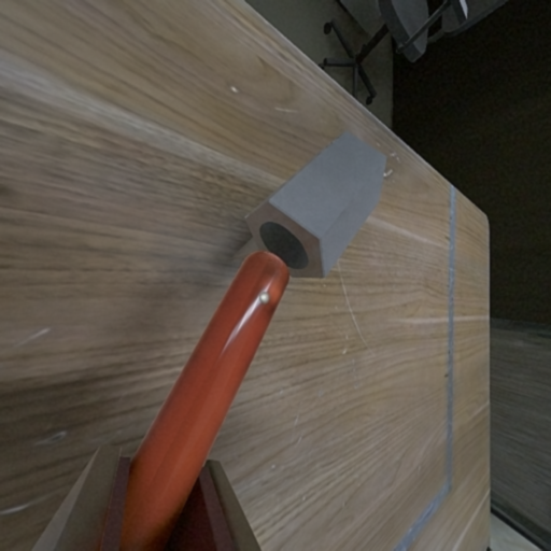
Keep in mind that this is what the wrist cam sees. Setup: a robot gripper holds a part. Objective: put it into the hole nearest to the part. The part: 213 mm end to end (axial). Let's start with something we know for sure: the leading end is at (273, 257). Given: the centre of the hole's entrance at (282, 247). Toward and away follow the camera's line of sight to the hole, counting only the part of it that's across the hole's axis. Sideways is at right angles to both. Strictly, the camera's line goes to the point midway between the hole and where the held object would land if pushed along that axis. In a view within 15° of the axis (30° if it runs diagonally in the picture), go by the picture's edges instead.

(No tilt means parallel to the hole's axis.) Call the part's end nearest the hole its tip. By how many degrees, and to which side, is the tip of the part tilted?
14° to the left
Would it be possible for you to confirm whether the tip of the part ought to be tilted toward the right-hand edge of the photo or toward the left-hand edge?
It ought to be tilted toward the right-hand edge.
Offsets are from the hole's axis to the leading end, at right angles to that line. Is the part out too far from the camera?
No
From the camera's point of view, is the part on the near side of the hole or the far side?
The near side.
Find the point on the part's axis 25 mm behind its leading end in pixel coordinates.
(234, 334)
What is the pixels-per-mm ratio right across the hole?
3.0
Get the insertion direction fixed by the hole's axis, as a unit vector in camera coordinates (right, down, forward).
[0.60, -0.71, 0.37]
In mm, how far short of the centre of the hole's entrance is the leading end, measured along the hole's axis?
6.2 mm
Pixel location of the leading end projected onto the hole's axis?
(271, 260)
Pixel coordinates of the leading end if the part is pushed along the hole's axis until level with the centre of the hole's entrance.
(285, 244)
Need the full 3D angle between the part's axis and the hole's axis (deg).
14
